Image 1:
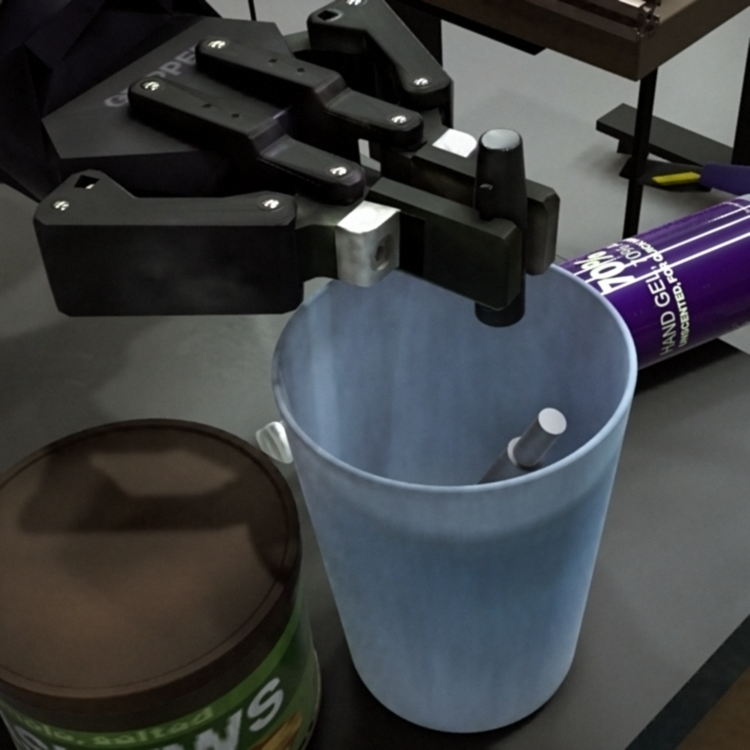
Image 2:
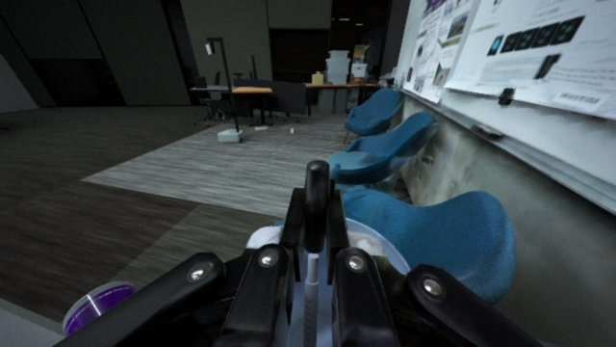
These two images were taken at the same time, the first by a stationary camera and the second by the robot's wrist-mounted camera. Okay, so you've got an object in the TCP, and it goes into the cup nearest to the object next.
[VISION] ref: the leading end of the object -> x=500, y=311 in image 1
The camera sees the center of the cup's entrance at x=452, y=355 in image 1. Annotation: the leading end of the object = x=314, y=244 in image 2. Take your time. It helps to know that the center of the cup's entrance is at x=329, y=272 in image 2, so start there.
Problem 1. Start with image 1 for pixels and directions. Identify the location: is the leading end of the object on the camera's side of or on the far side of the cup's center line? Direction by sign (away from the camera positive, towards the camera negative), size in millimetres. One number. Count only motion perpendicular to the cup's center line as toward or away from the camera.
3.2
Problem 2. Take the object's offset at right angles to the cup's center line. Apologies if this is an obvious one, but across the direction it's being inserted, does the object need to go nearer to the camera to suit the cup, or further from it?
nearer
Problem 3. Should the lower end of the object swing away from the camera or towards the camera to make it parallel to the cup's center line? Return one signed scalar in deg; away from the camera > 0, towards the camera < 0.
-1.2
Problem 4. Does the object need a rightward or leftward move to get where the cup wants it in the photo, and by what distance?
Leftward, 11.9 mm
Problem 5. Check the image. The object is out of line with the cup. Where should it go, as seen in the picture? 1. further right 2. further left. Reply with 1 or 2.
2
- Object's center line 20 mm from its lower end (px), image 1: x=500, y=247
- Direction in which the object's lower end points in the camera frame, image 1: [0.07, 0.72, 0.69]
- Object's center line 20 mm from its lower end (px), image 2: x=315, y=217
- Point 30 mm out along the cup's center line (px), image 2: x=333, y=232
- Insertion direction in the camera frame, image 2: [0.00, 0.87, 0.50]
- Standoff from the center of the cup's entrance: 11.2 mm
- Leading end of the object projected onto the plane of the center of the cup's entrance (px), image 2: x=313, y=257
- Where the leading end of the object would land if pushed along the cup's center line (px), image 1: x=500, y=346
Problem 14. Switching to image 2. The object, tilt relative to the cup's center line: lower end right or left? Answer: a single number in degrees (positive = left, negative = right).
1.0
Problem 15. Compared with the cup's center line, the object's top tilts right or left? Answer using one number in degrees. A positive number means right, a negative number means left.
1.0
